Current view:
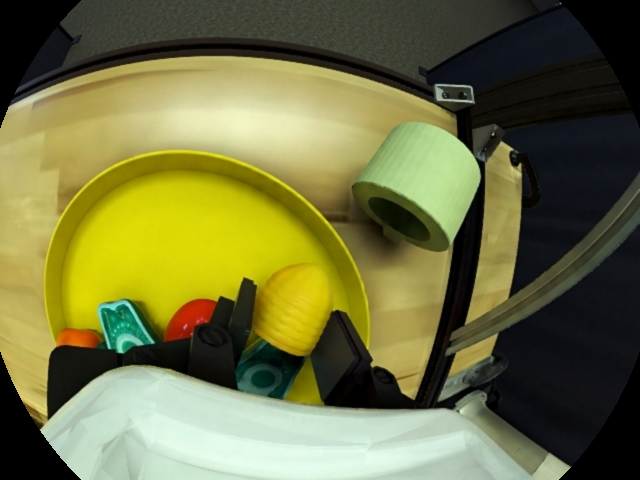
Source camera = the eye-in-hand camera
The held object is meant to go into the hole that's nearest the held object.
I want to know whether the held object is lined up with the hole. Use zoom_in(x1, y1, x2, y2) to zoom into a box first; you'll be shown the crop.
zoom_in(250, 100, 540, 390)
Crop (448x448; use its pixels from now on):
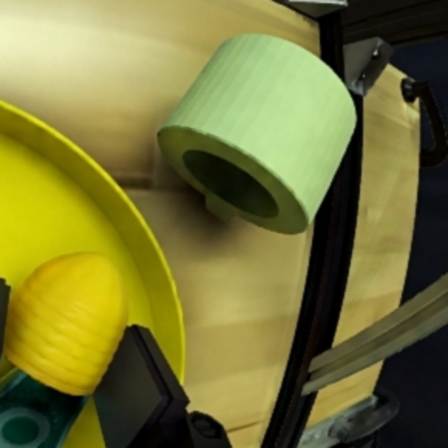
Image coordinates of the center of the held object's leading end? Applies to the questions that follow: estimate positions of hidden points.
(106, 256)
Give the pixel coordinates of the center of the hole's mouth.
(229, 185)
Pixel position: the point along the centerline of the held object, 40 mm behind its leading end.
(44, 355)
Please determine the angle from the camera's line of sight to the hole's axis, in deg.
72°
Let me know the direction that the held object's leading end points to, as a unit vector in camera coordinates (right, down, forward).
[0.53, -0.84, 0.12]
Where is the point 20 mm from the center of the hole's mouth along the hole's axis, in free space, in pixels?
(199, 233)
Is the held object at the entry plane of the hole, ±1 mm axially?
No
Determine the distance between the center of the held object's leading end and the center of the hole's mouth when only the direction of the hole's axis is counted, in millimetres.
43.8 mm
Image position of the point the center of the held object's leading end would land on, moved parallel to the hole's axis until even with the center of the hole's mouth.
(179, 150)
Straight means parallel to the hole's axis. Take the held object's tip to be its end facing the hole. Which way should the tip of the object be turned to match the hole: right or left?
Right
